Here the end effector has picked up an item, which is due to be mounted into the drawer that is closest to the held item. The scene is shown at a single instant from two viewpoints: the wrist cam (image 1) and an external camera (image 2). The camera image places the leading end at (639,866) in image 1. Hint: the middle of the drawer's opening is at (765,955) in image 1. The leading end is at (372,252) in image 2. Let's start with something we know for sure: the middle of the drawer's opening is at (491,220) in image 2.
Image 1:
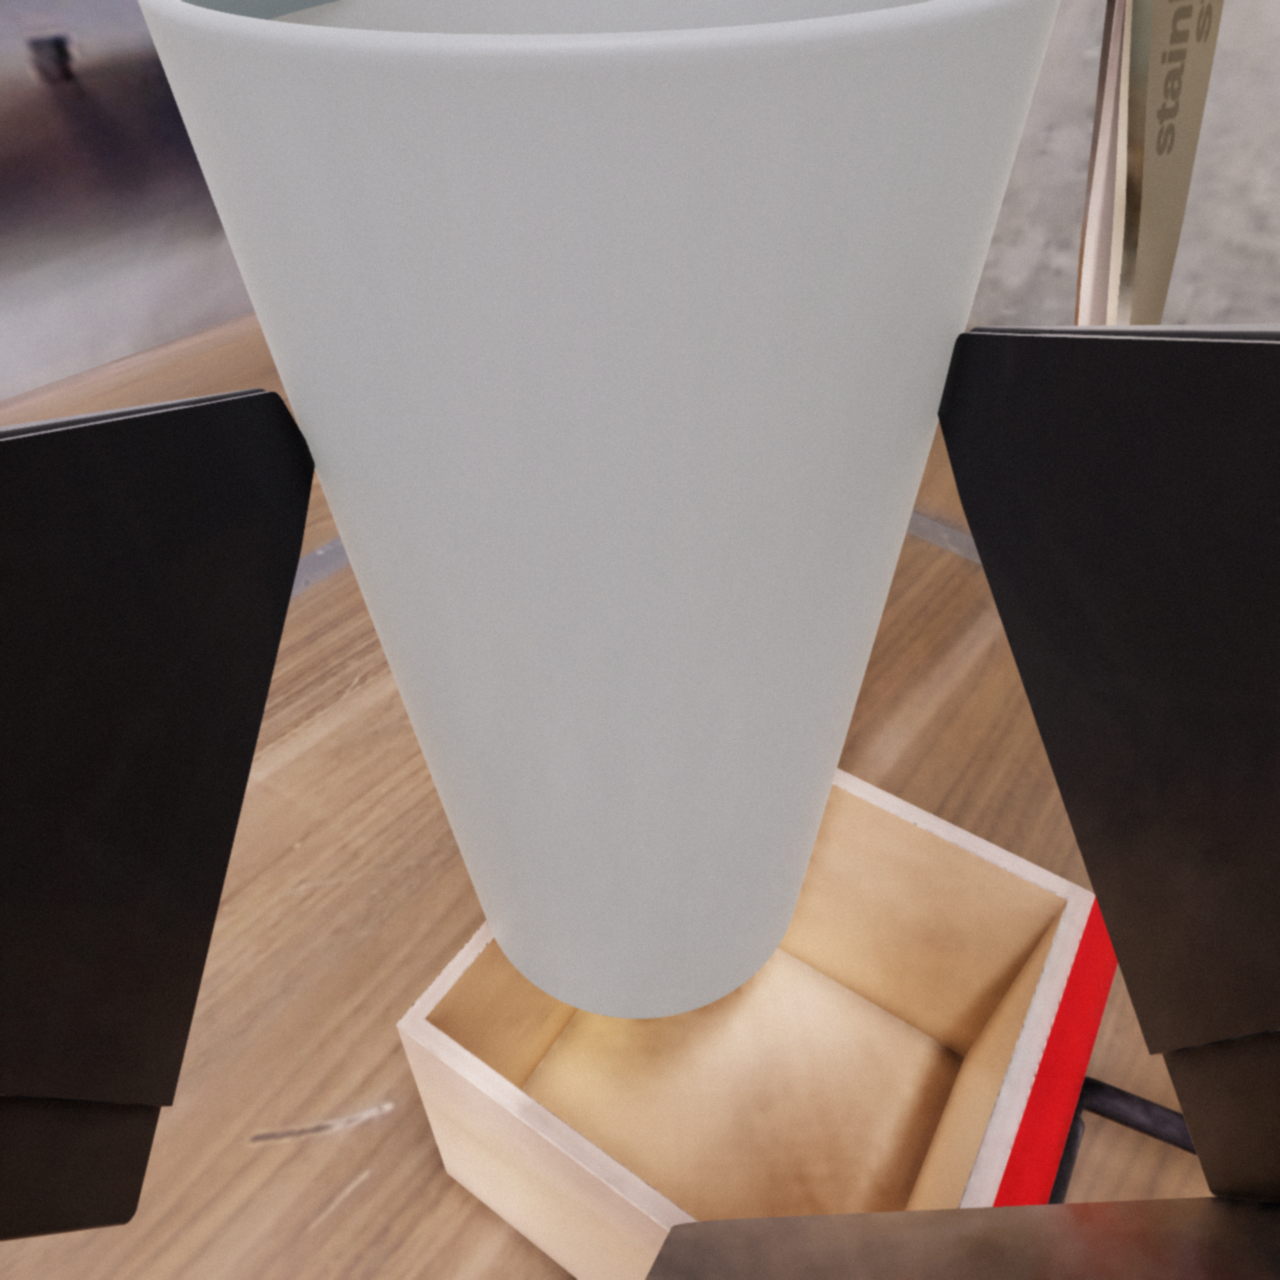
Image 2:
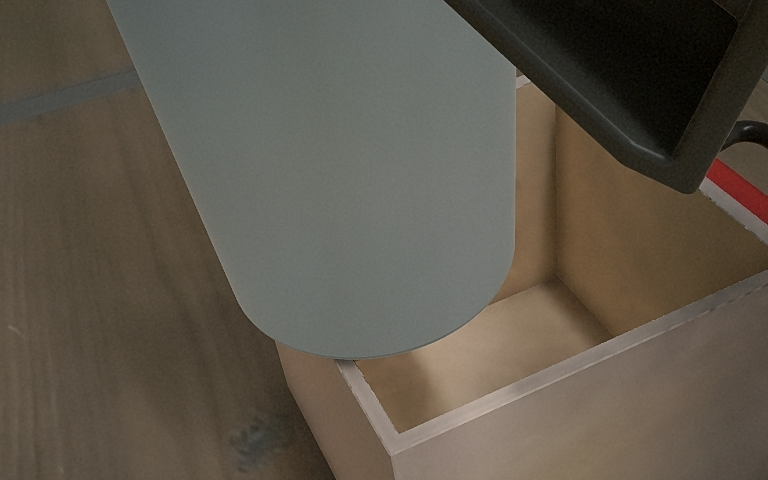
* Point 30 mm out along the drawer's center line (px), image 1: (785,880)
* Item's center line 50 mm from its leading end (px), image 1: (634,723)
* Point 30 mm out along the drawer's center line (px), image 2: (485,126)
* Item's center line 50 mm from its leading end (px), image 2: (339,90)
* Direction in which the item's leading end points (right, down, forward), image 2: [0.14, 0.72, 0.68]
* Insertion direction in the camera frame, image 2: [0.12, 0.76, 0.64]
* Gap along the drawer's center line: 3.9 mm
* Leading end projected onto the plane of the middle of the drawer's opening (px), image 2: (374,263)
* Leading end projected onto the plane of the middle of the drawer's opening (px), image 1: (639,875)
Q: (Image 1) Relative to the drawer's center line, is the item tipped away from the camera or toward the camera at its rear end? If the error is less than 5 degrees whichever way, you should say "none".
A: none
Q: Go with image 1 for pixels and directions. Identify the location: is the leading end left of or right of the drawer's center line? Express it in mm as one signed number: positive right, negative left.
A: -30.7
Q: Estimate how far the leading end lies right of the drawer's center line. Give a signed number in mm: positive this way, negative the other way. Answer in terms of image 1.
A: -30.7
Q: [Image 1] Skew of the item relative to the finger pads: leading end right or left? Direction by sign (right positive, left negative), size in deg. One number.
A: -3
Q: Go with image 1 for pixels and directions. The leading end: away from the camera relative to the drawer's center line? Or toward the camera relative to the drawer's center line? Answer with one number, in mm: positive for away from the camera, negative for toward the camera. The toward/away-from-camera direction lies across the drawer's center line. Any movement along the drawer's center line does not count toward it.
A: +14.1
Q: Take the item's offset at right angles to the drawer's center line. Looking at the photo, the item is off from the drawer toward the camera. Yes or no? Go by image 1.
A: No
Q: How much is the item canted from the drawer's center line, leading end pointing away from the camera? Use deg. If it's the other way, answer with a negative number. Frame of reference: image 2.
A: +3
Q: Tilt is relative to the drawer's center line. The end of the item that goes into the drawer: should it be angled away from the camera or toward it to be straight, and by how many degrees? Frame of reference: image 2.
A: Toward the camera, 3°
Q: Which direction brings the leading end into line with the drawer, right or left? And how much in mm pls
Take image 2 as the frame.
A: Right, 31.6 mm
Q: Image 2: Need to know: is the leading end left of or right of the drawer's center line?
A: Left
